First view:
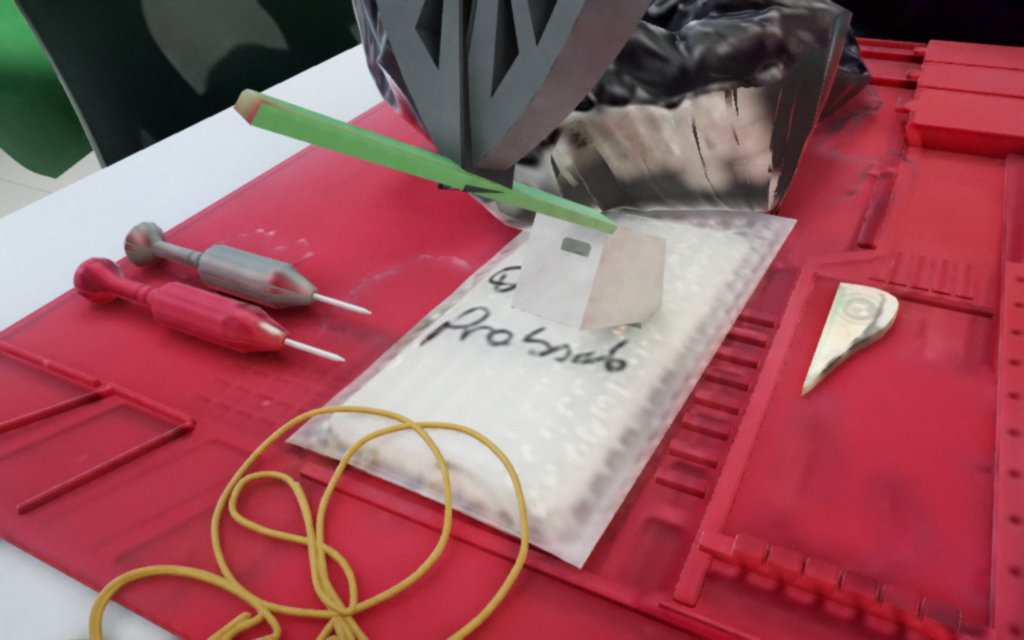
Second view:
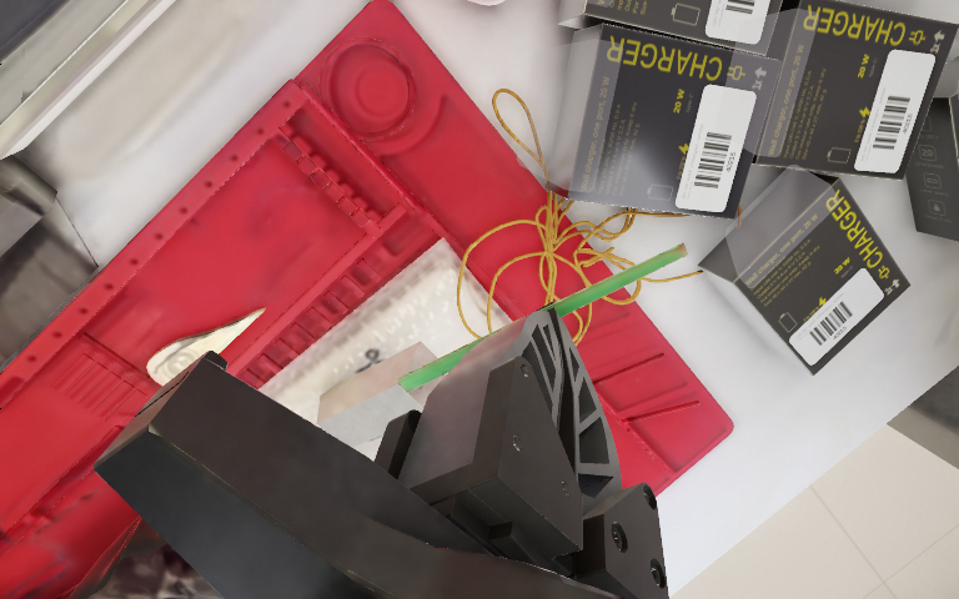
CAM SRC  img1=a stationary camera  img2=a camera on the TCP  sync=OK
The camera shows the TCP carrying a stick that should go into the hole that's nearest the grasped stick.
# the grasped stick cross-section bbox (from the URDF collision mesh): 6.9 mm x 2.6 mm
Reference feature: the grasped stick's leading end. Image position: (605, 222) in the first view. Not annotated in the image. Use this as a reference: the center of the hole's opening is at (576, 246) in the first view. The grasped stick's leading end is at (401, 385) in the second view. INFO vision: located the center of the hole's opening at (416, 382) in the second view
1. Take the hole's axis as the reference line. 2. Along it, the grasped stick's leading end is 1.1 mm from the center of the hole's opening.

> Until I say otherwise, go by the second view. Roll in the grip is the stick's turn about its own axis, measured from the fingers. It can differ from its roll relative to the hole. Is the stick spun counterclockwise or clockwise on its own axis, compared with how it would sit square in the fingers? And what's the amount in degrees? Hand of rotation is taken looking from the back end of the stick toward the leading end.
Clockwise, 24°

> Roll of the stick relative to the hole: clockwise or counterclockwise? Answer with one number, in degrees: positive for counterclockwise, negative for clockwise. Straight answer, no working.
-21

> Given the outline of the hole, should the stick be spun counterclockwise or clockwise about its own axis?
Counterclockwise

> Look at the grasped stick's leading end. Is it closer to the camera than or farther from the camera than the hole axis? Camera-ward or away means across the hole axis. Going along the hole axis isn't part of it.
Closer

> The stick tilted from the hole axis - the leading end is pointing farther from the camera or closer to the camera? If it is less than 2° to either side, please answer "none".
none
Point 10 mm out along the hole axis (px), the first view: (562, 244)
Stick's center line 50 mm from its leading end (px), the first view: (529, 198)
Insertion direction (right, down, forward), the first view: [0.41, -0.03, 0.91]
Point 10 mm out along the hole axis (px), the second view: (432, 374)
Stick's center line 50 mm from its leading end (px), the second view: (489, 342)
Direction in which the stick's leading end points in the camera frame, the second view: [-0.71, 0.39, 0.58]
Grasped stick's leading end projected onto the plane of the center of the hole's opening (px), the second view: (399, 386)
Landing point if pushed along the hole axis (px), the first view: (607, 223)

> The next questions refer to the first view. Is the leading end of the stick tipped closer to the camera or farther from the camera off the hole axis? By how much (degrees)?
Farther, 1°
